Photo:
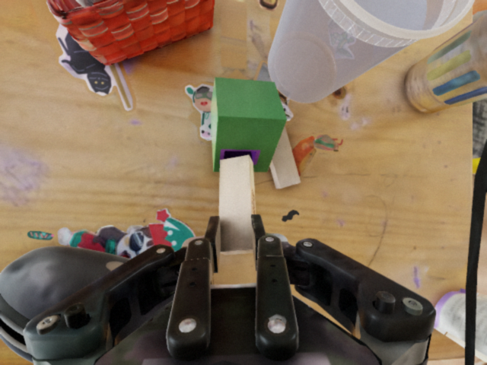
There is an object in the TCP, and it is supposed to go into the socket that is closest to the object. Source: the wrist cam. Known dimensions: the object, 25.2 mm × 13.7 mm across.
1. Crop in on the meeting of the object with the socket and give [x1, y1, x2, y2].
[160, 140, 320, 300]
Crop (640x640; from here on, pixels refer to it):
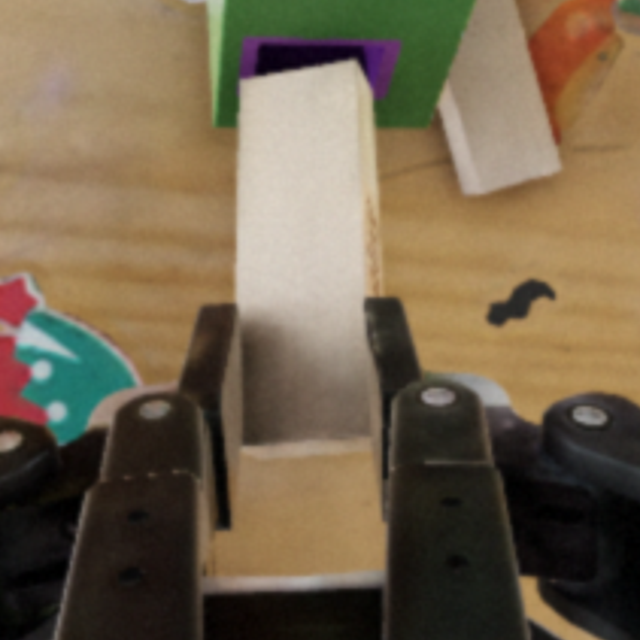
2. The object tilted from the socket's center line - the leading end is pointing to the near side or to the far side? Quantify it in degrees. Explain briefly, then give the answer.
If it were straight, the object would be seen about 50° from end-on
It's seen about 58° from end-on
Its tail end leans 58 - 50 = 8° to the far side, so its leading end points to the near side
=> near side, 8°
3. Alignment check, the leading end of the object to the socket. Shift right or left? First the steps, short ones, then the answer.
Leading end at [306, 85], socket at [317, 69]
Gap along the axis ≈ 4.3 mm
Pushed straight in, it lands at [305, 70]
Its miss has a component of 12.8 px left
Scale that way ≈ 4.7 px/mm
Offset = 12.8 / 4.7 = 2.7 mm
=> right
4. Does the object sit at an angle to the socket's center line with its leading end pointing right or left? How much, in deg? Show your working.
Leading end at [306, 85]
50 mm back along its center line: [310, 315]
If it were straight, that would be at [333, 297]
The difference has a component of 25.7 px left
At about 5.48 px/mm, that's 25.7 / 5.48 = 4.7 mm
Its tail end leans asin(4.7 / 50) = 5° that way, so its leading end points right
=> right, 5°
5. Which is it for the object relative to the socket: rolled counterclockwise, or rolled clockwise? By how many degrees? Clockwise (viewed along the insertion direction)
counterclockwise, 25°
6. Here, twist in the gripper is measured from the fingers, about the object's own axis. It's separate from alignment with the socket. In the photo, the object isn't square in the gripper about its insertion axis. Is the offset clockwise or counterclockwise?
Counterclockwise
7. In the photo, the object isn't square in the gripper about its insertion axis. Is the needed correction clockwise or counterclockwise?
Clockwise
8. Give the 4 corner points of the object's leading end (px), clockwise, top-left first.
[238, 78], [356, 57], [372, 91], [261, 110]
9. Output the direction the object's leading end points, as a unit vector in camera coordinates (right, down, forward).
[-0.03, -0.90, 0.44]
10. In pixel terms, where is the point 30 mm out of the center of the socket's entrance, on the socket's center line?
[333, 185]
